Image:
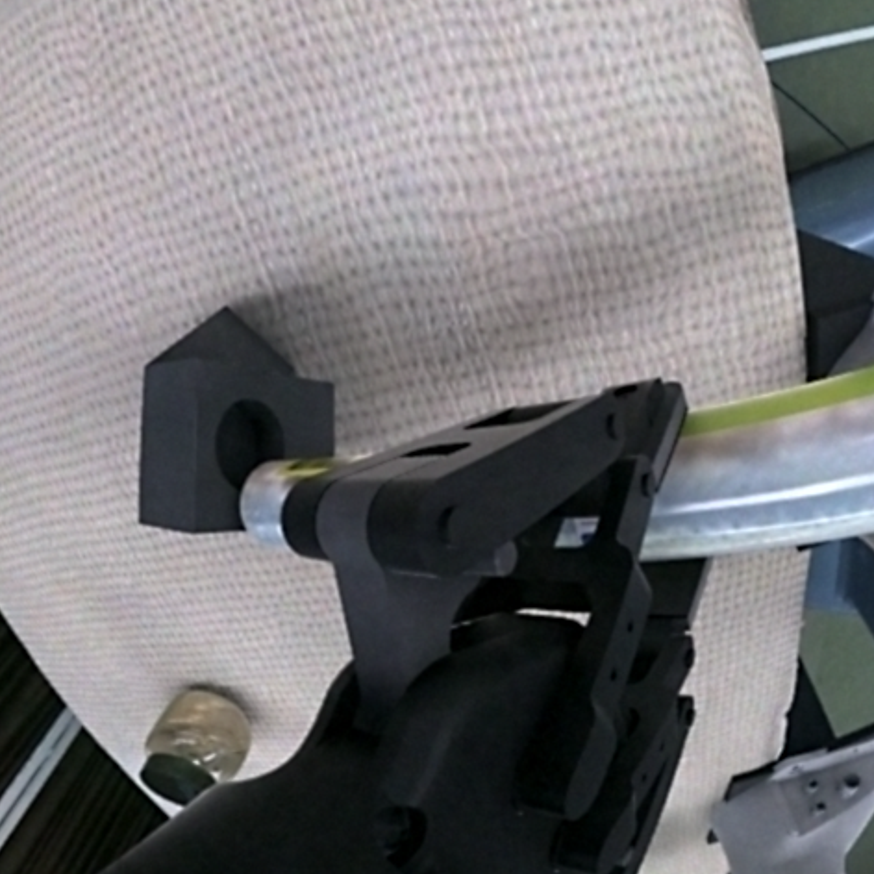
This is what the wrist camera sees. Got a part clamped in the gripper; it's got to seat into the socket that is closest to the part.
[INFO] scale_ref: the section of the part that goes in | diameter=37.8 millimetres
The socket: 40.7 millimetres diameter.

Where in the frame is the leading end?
(275, 504)
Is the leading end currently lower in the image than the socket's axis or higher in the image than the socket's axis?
Lower
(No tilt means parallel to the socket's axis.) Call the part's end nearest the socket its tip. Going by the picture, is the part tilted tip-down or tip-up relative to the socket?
tip-down
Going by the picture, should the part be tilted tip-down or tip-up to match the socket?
tip-up
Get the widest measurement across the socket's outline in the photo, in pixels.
95 px
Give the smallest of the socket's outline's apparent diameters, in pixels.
69 px
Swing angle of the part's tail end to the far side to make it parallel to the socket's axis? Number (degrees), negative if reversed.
8.4
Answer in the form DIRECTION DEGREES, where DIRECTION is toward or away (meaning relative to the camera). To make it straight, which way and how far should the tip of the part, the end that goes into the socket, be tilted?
toward 8.4
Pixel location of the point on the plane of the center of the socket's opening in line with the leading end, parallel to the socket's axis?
(267, 503)
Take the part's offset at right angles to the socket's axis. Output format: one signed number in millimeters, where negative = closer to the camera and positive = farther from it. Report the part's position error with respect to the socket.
10.1
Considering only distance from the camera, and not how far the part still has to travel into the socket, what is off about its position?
It is too far from the camera
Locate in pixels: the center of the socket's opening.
(251, 445)
